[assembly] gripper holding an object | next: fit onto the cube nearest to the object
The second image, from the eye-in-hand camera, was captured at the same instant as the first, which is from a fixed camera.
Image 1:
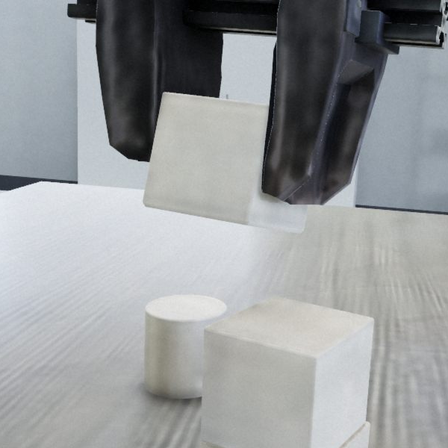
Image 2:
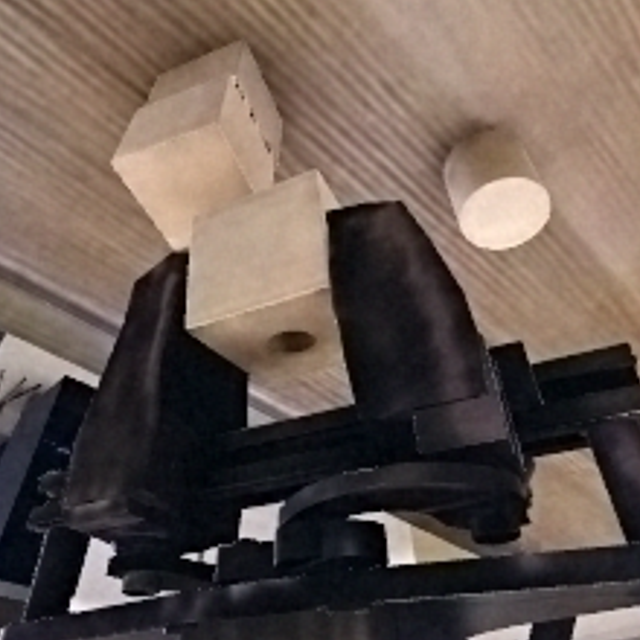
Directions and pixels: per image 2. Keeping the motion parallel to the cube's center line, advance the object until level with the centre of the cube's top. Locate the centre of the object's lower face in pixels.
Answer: [286, 181]

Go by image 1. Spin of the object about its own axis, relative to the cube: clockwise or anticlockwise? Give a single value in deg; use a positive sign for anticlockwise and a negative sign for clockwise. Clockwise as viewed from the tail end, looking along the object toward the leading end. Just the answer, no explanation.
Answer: 3

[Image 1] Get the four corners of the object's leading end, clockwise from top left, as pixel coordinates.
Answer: [139, 205], [209, 217], [304, 234], [248, 225]

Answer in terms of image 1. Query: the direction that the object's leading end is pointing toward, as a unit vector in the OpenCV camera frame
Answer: [-0.18, 0.98, 0.00]

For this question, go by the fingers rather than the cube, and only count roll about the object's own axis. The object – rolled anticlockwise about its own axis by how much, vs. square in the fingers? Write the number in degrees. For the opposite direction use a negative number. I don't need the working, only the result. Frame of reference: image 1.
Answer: 1

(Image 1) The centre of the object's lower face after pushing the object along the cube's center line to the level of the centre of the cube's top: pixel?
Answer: [223, 297]

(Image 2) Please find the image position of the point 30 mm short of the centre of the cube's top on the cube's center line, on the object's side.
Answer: [171, 275]

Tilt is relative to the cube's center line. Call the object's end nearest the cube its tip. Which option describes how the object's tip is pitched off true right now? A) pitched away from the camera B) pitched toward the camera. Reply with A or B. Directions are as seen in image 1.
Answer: B

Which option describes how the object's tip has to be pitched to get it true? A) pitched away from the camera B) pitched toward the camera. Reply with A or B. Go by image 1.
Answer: A

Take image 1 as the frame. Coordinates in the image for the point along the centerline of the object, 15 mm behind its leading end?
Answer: [237, 161]

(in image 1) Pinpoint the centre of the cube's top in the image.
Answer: [293, 321]

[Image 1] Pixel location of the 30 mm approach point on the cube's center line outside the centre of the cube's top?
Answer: [300, 195]

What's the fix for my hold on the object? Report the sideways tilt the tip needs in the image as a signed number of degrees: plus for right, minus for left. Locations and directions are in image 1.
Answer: 7°

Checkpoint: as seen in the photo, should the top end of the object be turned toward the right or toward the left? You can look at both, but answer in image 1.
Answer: left

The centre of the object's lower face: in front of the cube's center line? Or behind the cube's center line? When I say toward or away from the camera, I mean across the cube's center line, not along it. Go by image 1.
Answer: behind

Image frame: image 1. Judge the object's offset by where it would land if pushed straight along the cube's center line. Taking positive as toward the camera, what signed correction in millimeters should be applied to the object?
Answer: +16.7 mm

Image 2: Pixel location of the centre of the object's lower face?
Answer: [283, 232]

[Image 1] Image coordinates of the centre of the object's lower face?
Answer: [226, 220]

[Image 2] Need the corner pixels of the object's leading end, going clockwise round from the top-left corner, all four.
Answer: [188, 213], [316, 164], [368, 248], [258, 283]

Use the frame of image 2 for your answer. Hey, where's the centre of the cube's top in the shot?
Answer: [193, 193]
